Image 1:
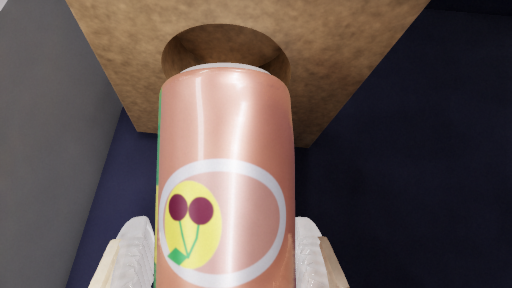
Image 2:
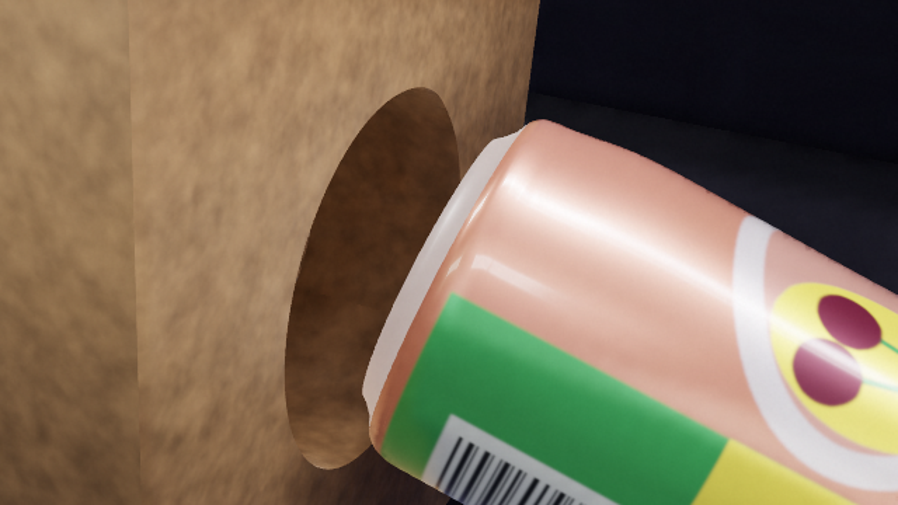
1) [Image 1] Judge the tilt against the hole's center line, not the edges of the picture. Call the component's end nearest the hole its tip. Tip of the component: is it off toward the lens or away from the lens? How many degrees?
Toward the lens, 17°

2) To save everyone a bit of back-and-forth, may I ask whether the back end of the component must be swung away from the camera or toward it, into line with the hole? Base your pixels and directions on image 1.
Toward

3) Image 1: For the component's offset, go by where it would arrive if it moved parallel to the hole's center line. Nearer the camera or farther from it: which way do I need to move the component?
Farther from it.

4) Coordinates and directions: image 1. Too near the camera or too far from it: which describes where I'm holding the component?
Too near the camera.

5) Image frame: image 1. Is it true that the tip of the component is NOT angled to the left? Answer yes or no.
no

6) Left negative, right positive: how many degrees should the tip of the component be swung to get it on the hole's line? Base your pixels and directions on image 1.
5°
